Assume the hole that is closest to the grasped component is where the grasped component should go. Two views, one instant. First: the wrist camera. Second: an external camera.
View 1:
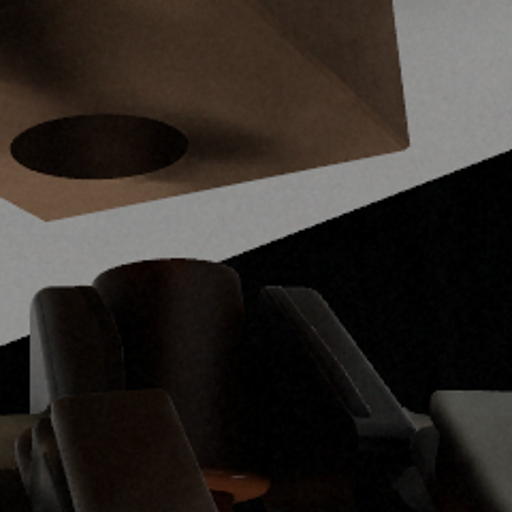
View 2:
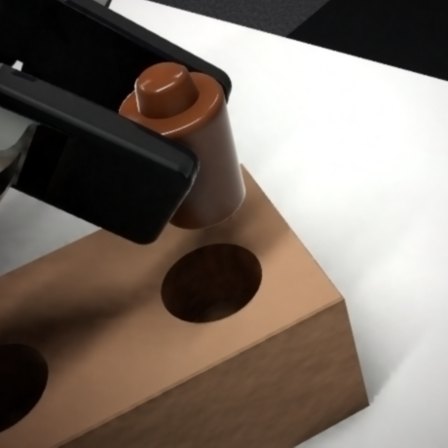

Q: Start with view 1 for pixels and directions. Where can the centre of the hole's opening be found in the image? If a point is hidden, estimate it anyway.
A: (98, 148)
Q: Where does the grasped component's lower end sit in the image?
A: (164, 280)
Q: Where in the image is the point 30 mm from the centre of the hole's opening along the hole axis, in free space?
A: (107, 400)
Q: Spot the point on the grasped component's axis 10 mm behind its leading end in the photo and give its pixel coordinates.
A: (171, 365)
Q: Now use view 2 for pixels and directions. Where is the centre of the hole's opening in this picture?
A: (211, 281)
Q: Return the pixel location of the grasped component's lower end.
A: (203, 200)
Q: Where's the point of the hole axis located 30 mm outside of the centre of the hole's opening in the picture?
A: (169, 171)
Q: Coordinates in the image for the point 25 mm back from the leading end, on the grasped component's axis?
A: (167, 97)
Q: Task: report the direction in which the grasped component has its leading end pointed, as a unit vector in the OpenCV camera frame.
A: [0.20, 0.76, 0.62]
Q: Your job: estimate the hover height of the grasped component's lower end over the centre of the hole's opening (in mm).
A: 16 mm
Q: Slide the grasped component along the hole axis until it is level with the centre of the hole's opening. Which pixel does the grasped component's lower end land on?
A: (223, 254)
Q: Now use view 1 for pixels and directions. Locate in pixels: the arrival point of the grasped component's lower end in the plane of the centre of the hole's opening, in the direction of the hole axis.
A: (158, 152)
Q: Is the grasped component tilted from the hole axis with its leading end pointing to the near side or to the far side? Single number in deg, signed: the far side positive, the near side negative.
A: 0
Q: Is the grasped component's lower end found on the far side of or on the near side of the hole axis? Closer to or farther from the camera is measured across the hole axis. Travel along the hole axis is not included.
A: far side
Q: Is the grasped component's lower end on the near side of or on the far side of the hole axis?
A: far side
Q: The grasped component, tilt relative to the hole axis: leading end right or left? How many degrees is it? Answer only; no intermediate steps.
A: left, 1 degree
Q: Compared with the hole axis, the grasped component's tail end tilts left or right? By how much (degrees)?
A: right, 1 degree
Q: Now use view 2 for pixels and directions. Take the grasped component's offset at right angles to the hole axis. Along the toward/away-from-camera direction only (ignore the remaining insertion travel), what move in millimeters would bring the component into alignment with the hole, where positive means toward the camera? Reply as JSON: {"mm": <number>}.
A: {"mm": 6}
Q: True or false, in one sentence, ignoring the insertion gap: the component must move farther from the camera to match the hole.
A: False, it must not move farther from the camera.
